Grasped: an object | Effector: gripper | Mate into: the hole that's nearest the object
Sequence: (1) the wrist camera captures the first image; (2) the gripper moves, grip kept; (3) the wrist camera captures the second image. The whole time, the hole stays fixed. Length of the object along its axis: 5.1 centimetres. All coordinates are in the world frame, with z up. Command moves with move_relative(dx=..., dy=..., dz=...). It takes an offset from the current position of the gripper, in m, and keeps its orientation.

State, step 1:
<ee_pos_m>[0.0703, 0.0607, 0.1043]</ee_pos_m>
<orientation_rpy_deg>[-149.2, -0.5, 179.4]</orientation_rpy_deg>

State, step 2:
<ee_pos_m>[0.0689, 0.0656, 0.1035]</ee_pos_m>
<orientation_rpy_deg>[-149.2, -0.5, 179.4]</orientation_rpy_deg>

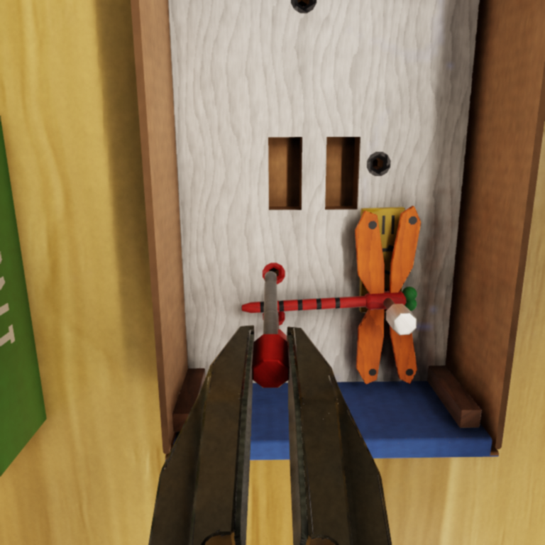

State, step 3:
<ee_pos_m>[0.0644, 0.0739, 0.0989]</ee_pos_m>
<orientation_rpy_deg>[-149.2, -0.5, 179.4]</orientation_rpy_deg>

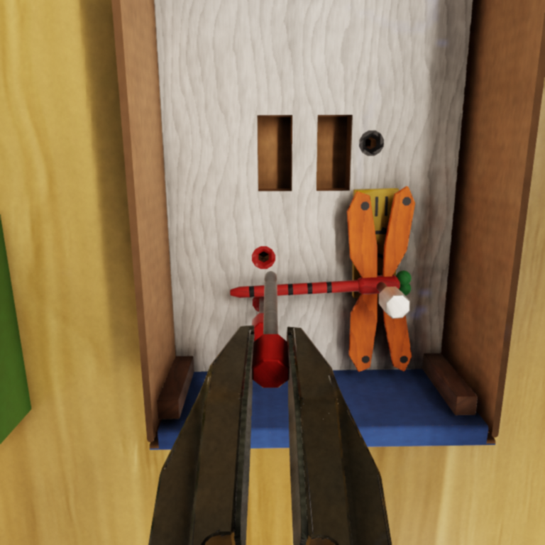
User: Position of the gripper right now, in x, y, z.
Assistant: [0.0644, 0.0739, 0.0989]
